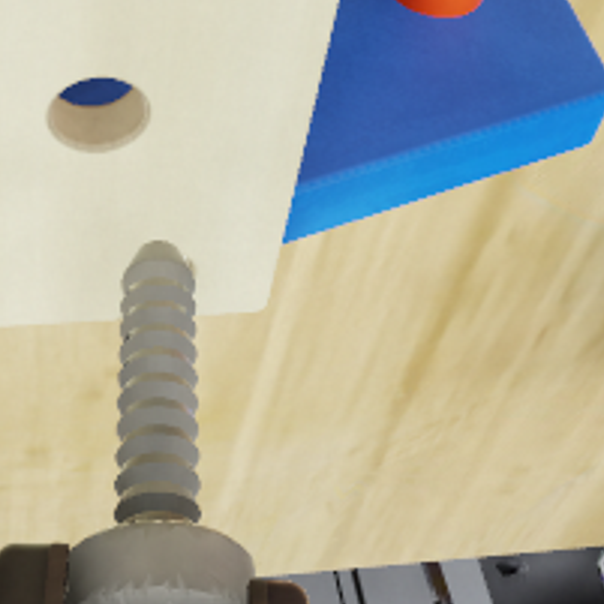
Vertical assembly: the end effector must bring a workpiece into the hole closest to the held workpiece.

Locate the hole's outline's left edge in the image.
(50, 123)
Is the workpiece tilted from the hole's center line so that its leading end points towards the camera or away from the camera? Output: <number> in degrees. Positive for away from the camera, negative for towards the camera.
2.0
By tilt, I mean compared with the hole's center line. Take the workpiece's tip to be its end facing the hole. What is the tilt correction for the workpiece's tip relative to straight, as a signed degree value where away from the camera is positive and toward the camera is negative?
-2.0°
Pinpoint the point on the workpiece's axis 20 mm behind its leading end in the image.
(157, 389)
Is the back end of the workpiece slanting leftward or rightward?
It slants leftward.
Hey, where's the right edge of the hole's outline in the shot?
(147, 109)
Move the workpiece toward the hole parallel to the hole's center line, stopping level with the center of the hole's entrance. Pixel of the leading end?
(144, 166)
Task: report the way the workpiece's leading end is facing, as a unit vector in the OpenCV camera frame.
[-0.04, -0.72, 0.69]
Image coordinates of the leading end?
(158, 255)
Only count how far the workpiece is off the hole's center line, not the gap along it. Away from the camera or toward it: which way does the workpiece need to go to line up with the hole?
toward
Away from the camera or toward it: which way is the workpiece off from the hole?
away
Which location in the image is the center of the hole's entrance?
(98, 116)
